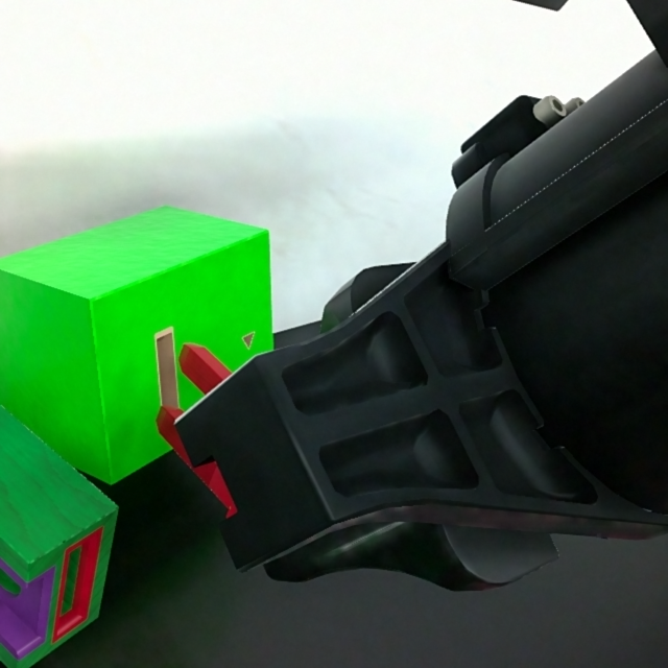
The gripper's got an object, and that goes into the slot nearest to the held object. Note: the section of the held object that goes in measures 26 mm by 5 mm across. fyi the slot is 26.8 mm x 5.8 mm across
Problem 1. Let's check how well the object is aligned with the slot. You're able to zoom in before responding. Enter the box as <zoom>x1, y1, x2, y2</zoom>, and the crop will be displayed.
<zoom>60, 300, 260, 500</zoom>
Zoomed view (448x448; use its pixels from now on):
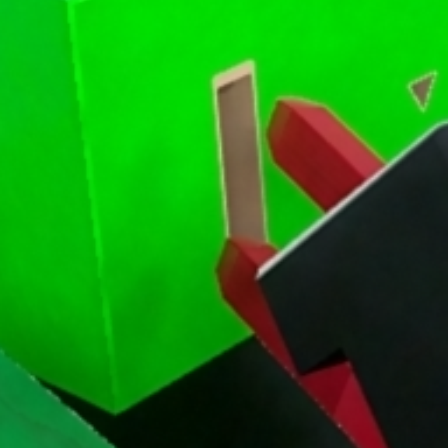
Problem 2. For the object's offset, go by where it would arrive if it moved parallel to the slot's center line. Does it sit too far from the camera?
No.
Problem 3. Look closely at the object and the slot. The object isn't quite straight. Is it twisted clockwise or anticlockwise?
clockwise
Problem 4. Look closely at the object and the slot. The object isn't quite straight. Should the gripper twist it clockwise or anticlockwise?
anticlockwise
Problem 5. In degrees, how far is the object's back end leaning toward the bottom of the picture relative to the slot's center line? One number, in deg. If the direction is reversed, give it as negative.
19
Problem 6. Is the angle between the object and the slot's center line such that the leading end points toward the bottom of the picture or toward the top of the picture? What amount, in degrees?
19° up
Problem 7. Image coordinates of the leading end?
[253, 184]
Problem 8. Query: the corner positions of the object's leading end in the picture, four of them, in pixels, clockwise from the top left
[274, 94], [298, 92], [233, 269], [208, 273]
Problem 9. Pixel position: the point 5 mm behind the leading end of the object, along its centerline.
[278, 209]
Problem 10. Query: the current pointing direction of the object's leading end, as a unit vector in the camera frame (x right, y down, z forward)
[-0.65, -0.54, 0.54]
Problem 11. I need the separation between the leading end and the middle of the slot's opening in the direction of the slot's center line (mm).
11
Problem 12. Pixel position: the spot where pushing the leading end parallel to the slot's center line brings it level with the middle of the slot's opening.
[184, 158]
